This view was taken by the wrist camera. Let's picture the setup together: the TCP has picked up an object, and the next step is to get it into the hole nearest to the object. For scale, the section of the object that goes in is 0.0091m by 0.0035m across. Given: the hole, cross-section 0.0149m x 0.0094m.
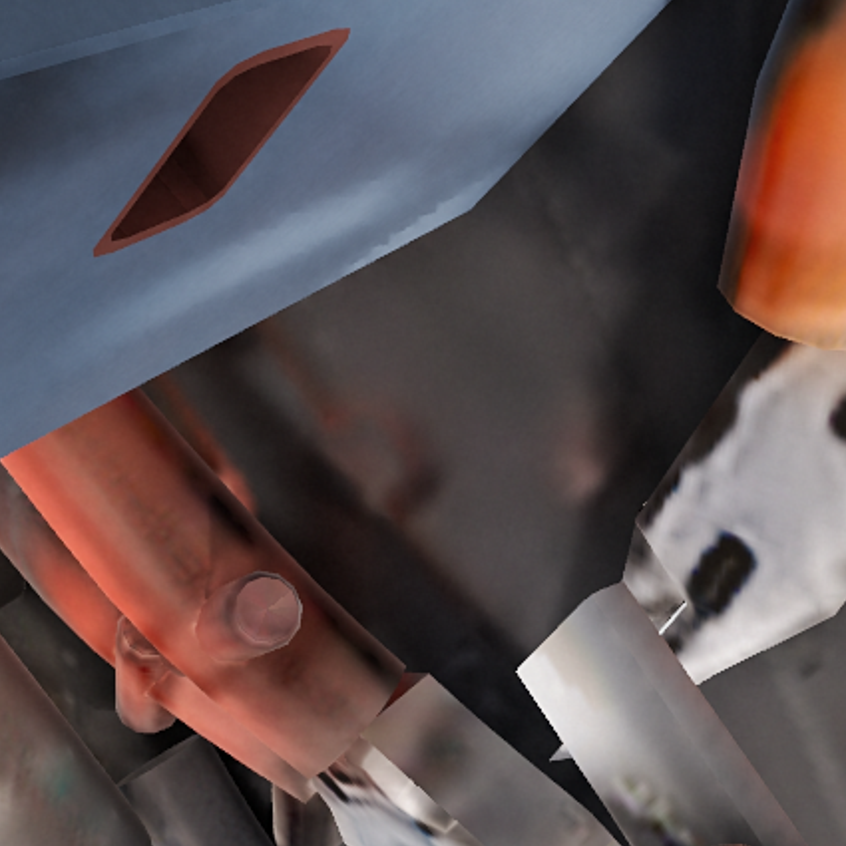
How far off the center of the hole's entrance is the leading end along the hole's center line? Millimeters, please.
33.1 mm

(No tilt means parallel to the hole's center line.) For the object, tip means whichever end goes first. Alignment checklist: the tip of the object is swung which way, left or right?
right

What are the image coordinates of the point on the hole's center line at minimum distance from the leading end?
x=611, y=609

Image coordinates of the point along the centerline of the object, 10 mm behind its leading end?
x=665, y=767

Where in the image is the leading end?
x=569, y=627

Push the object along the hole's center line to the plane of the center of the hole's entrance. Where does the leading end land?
x=211, y=200

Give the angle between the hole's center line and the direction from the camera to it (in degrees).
74.0 deg

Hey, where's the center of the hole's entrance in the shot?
x=220, y=144

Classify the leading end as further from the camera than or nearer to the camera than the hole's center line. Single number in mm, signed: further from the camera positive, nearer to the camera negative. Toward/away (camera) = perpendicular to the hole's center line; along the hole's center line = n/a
8.0

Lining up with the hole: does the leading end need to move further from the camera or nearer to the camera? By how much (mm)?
nearer, 8.0 mm

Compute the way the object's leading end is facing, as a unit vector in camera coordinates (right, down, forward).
[-0.57, -0.77, 0.29]

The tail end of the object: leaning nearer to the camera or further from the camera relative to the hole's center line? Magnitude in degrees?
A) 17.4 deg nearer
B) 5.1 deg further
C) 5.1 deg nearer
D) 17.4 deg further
A

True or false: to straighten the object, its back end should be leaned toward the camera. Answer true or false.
false
